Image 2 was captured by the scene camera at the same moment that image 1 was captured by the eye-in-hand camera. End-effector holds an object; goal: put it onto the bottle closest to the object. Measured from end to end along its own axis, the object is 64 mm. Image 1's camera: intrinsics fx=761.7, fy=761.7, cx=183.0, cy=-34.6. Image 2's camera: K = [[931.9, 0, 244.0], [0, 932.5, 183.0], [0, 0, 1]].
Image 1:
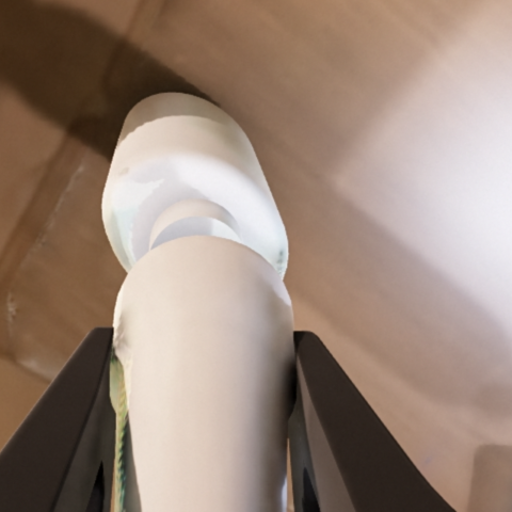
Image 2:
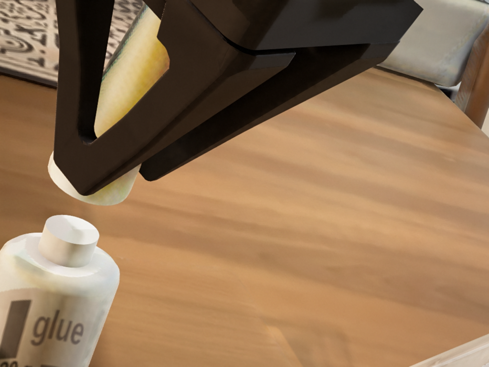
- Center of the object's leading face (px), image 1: (204, 310)
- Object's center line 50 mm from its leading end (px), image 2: (157, 29)
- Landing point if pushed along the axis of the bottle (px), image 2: (72, 228)
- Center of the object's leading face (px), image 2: (88, 178)
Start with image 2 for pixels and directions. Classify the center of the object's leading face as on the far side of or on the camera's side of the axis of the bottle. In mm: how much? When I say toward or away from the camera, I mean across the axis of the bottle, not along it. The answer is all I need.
Far side, 1 mm
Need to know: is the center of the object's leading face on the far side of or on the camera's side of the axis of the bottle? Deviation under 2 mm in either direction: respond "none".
none
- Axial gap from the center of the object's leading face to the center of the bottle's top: 16 mm
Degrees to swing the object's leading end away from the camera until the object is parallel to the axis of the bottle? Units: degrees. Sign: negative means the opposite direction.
-9
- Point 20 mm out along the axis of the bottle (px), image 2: (92, 168)
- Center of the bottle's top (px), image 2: (72, 229)
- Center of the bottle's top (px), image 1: (197, 263)
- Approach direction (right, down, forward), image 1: [-0.01, -0.04, 1.00]
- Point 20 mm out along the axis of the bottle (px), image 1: (201, 328)
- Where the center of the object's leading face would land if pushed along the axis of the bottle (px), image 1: (200, 260)
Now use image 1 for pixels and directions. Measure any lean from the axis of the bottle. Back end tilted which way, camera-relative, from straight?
Away from the camera.
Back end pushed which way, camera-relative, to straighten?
Toward the camera.
